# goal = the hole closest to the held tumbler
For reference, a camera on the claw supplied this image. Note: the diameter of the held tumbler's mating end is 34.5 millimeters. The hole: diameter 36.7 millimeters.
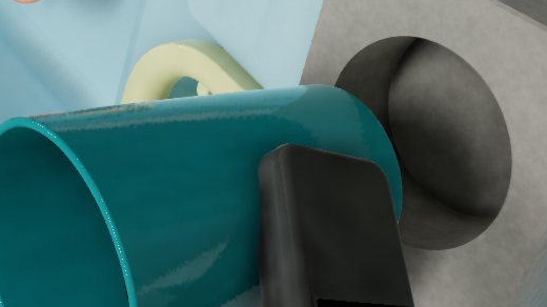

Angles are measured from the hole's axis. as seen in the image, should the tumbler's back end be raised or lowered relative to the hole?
it should be lowered.
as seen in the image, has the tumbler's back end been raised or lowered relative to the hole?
it's been raised.
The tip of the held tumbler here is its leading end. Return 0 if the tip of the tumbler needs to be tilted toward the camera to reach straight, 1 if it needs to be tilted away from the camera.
1
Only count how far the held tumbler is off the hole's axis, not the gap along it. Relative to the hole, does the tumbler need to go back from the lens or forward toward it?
Forward toward the lens, 10.3 mm.
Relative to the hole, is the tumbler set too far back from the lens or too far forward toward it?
Too far back from the lens, 10.3 mm.
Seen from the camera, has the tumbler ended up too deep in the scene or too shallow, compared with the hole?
Too deep
